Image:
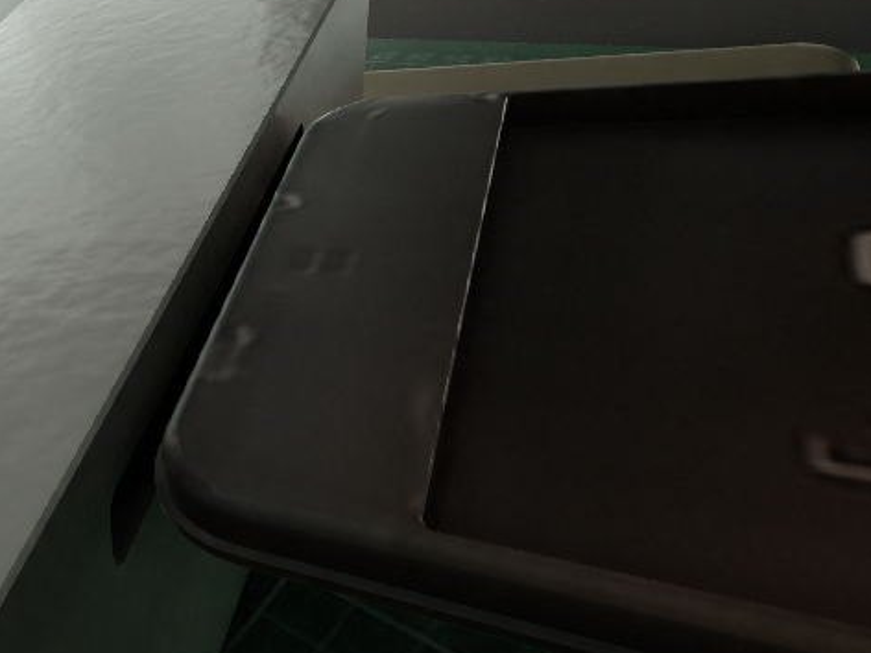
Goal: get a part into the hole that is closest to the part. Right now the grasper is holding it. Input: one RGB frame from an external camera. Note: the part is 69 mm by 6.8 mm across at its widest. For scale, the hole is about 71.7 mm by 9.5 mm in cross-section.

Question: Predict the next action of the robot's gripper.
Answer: Move the part 3.1 mm down in the image and 4.2 mm away from the camera. Then push it straight in.
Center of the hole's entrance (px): [228, 302]
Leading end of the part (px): [235, 275]
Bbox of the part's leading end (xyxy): [143, 134, 299, 493]
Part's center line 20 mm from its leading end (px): [451, 290]
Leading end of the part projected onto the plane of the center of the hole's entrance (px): [222, 274]
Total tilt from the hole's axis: 1°
